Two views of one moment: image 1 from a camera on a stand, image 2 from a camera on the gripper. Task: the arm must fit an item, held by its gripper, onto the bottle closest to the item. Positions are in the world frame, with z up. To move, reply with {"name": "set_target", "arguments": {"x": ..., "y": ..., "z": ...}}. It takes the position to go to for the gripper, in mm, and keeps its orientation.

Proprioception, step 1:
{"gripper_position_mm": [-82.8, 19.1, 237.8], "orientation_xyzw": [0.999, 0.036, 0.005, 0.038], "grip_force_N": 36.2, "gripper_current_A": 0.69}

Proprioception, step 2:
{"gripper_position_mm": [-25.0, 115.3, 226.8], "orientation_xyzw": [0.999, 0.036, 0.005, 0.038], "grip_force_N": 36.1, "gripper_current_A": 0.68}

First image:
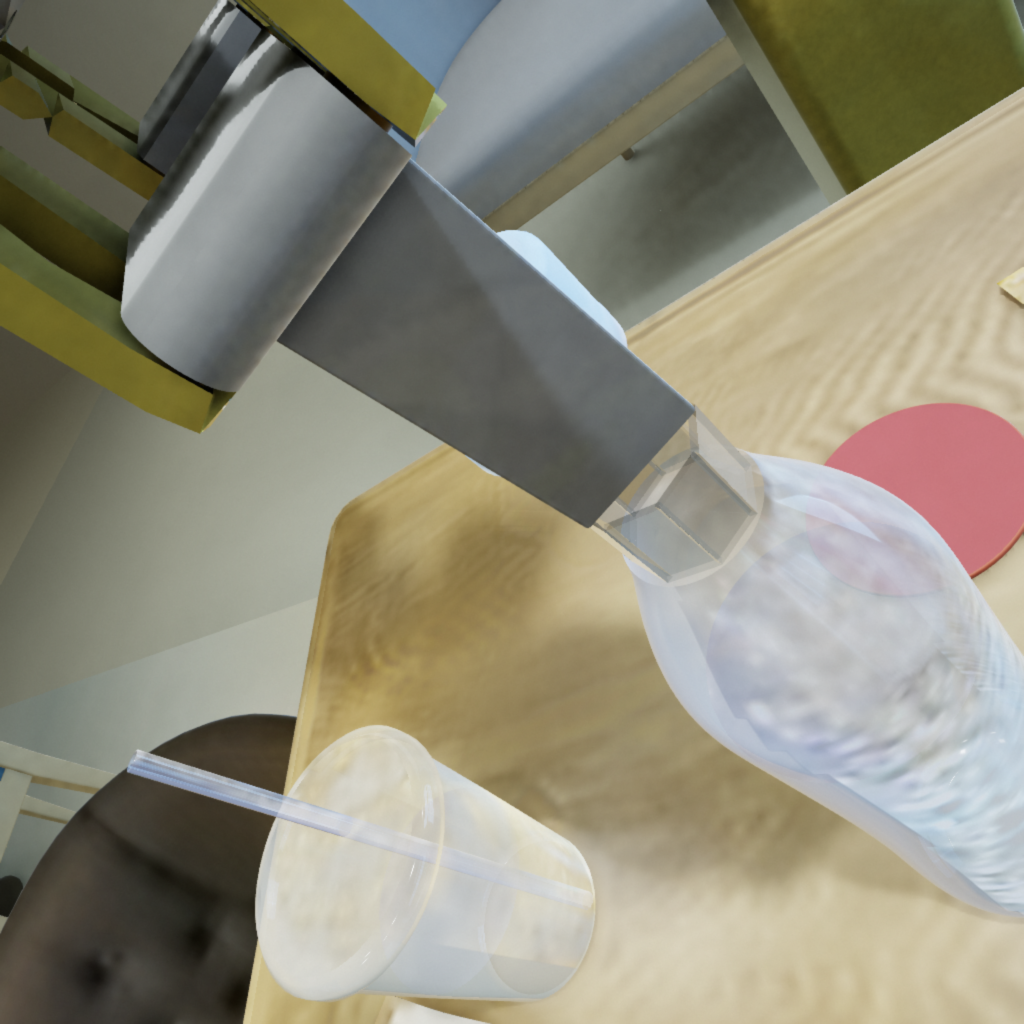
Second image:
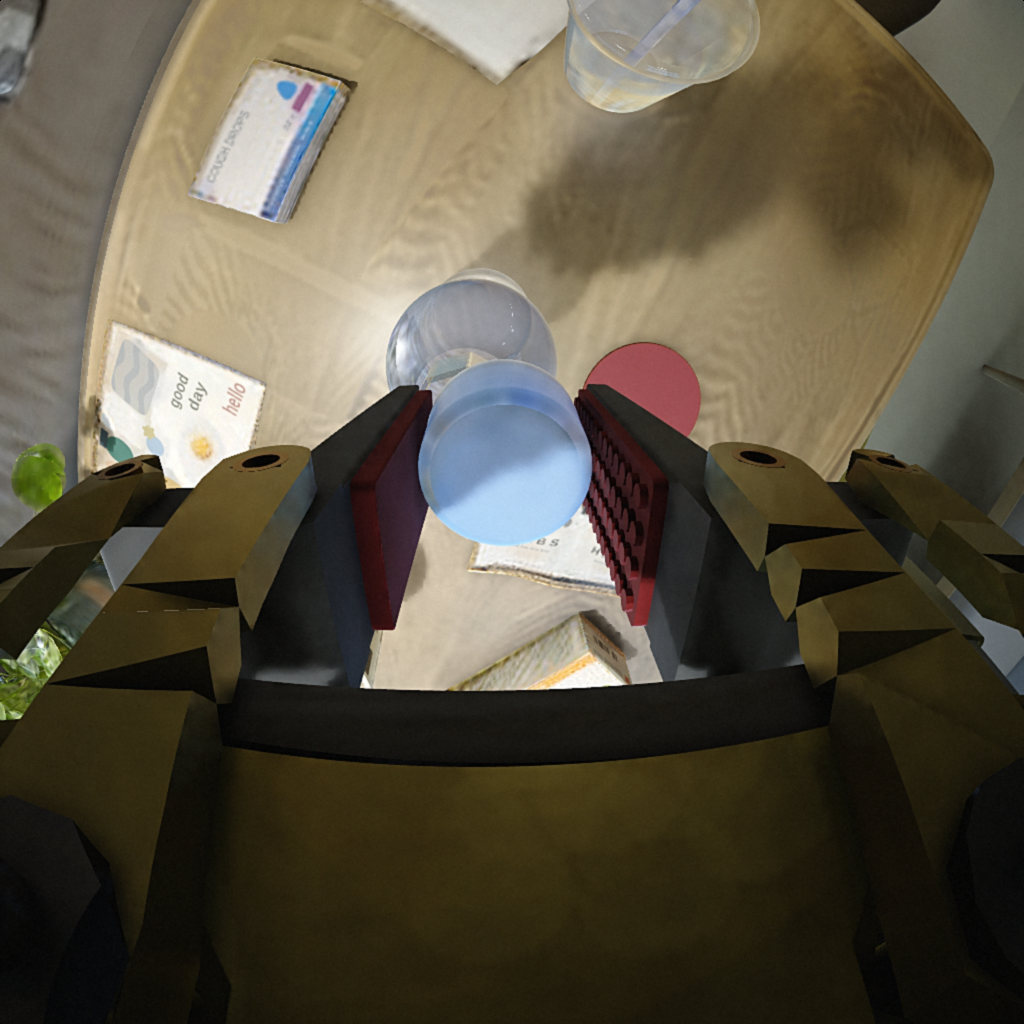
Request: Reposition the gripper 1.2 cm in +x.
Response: {"name": "set_target", "arguments": {"x": -13.0, "y": 115.3, "z": 226.8}}
